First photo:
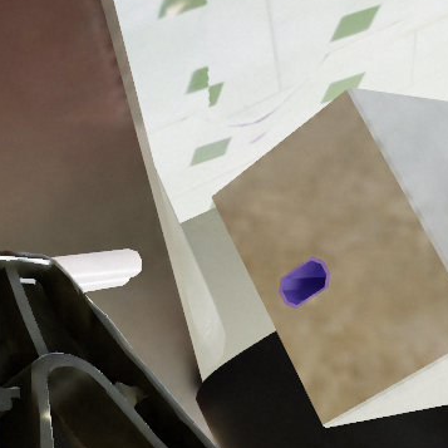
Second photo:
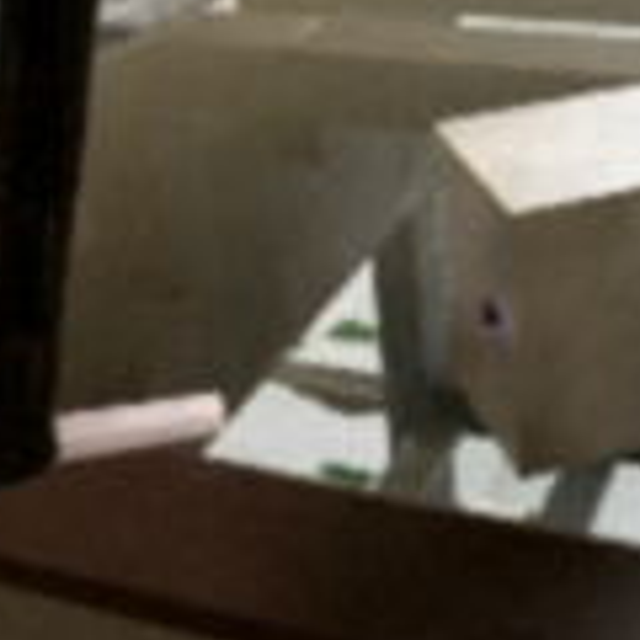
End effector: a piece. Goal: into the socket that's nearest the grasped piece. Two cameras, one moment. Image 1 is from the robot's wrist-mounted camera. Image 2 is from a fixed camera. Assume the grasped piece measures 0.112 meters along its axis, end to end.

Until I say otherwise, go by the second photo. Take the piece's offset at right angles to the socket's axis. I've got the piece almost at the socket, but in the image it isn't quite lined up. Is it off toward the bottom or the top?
bottom
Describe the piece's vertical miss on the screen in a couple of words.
Too far down
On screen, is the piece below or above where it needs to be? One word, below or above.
below
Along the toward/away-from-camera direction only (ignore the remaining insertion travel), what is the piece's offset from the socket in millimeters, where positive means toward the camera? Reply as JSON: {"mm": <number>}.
{"mm": -1.5}
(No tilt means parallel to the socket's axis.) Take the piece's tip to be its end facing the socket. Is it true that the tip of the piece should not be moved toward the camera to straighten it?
No
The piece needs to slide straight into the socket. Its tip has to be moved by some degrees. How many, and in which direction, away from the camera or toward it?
3 degrees, toward the camera.
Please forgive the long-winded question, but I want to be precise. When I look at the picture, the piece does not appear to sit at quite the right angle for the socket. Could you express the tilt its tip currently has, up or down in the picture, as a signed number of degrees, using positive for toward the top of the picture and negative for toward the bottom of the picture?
-4°
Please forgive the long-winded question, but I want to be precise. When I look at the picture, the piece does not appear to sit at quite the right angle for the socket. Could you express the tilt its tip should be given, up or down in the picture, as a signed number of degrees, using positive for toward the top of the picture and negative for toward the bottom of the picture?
+4°
